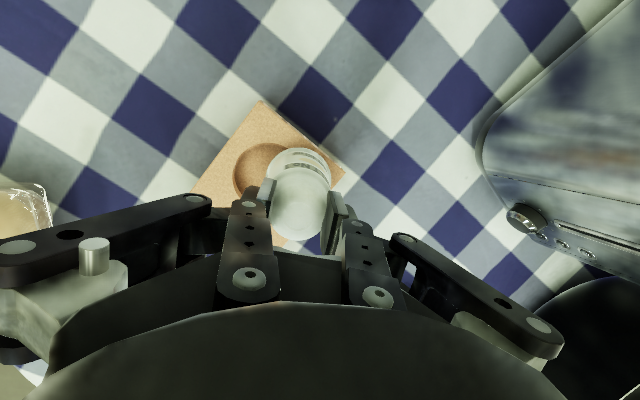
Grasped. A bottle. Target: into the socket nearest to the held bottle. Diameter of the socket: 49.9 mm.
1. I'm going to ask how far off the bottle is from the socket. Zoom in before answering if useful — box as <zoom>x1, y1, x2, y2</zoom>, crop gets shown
<zoom>160, 50, 370, 260</zoom>
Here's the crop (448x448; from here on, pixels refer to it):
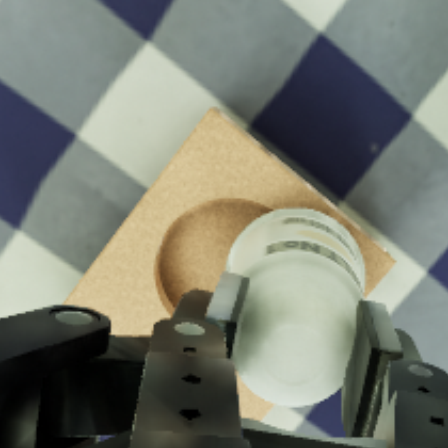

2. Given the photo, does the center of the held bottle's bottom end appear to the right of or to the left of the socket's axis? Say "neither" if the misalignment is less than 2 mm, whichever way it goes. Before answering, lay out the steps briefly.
Leading end at x=295, y=276, socket at x=232, y=274
Gap along the axis ≈ 2.6 mm
Pushed straight in, it lands at x=295, y=274
Its miss has a component of 62.3 px to the right
Scale that way ≈ 3.06 px/mm
Offset = 62.3 / 3.06 = 20.4 mm
Answer: right

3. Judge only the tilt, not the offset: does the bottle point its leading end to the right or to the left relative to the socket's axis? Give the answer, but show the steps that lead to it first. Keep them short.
Leading end at x=295, y=276
50 mm back along its center line: x=295, y=325
If it were straight, that would be at x=309, y=326
The difference has a component of 14.0 px to the left
At about 3.93 px/mm, that's 14.0 / 3.93 = 3.6 mm
Its back end leans asin(3.6 / 50) = 4° that way, so its leading end points to the right
Answer: right
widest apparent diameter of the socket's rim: 155 px
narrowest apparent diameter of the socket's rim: 147 px
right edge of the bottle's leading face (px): x=364, y=275
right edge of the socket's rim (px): x=309, y=272
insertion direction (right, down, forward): [-0.13, -0.32, 0.94]
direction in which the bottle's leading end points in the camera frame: [-0.06, -0.31, 0.95]
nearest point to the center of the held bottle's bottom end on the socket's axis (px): x=232, y=276
